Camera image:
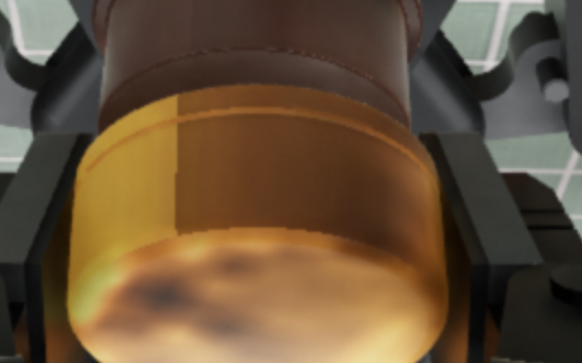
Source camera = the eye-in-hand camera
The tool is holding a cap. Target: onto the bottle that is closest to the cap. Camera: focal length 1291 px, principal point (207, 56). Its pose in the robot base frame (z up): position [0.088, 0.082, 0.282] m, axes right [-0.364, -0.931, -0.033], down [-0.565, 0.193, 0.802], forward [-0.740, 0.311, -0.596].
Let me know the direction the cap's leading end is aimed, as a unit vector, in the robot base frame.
[-0.04, 0.03, -1.00]

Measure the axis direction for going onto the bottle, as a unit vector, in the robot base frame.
[0.00, 0.00, -1.00]

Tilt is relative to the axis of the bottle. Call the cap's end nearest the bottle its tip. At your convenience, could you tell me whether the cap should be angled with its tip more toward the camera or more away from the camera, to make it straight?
Toward

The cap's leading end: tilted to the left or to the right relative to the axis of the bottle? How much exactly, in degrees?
1 deg left

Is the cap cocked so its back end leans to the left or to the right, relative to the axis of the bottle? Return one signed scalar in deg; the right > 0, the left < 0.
1

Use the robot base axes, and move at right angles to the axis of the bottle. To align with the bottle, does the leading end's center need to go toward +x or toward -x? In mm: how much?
3.1 mm +x

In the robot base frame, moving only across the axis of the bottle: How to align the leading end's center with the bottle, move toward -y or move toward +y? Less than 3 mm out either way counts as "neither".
neither

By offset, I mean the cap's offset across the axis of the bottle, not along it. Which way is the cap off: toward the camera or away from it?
Away from the camera, 3.2 mm.

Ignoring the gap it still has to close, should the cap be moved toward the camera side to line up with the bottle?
Yes

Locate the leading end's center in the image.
(255, 194)

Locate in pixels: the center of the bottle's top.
(253, 142)

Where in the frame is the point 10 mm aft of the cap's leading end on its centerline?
(256, 274)

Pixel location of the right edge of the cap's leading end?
(437, 194)

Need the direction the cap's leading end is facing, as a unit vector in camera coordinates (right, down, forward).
[0.02, -0.77, 0.63]

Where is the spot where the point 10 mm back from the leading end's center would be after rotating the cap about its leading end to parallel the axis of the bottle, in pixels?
(254, 276)

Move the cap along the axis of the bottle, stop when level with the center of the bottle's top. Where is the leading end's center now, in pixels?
(256, 157)

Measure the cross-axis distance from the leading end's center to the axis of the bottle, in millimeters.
3.2
